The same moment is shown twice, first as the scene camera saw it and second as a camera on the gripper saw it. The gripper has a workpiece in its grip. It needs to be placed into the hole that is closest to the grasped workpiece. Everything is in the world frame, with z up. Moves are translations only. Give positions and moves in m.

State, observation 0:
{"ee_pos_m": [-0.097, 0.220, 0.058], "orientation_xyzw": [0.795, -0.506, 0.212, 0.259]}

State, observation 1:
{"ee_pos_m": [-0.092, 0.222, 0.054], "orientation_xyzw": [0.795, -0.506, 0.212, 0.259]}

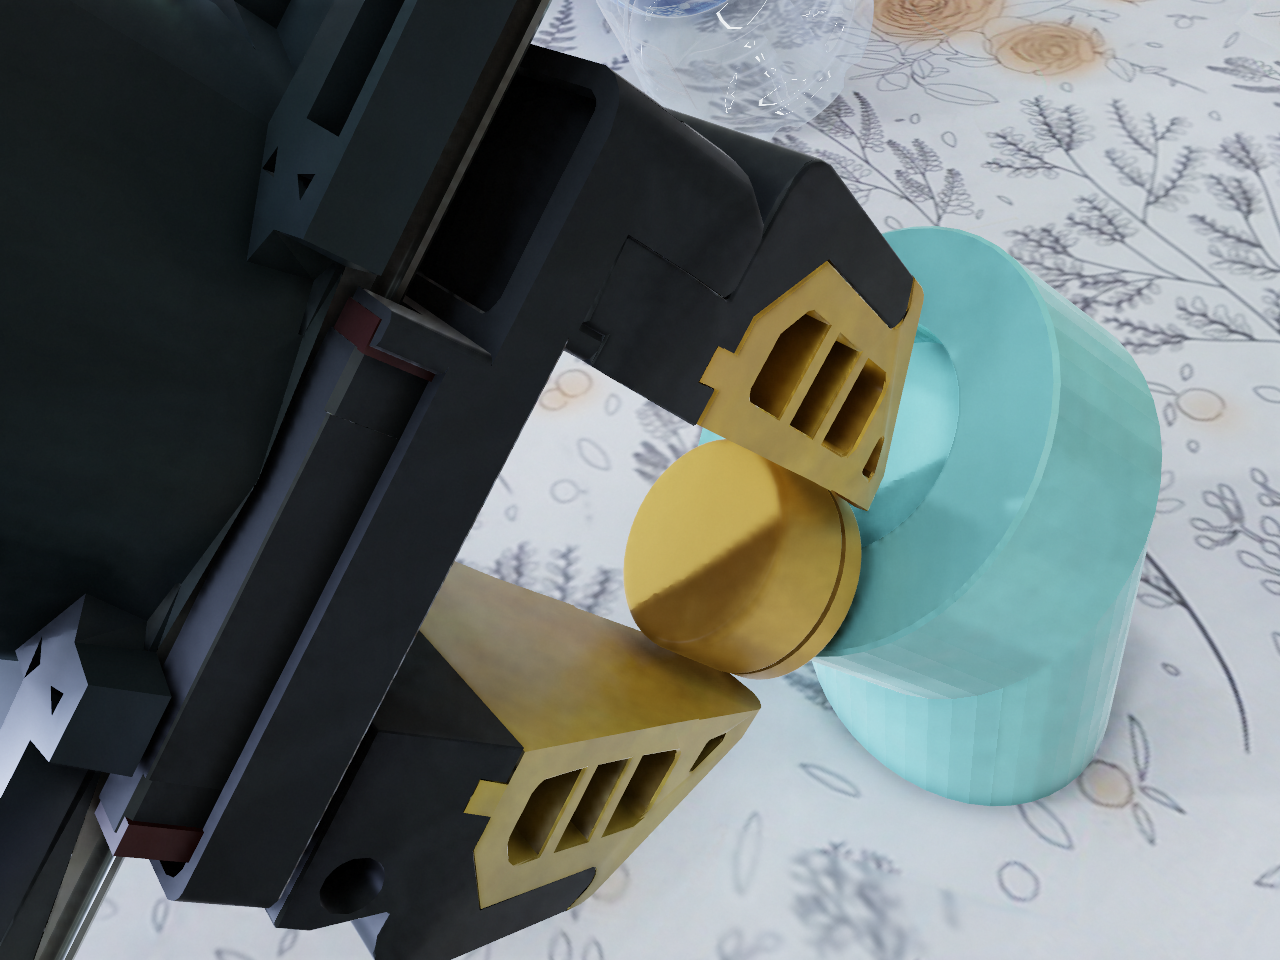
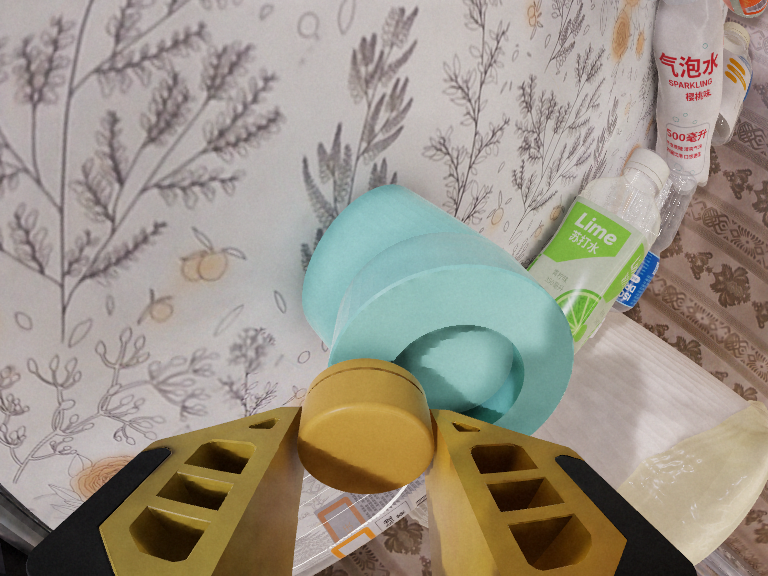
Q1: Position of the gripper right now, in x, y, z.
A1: [-0.092, 0.222, 0.054]
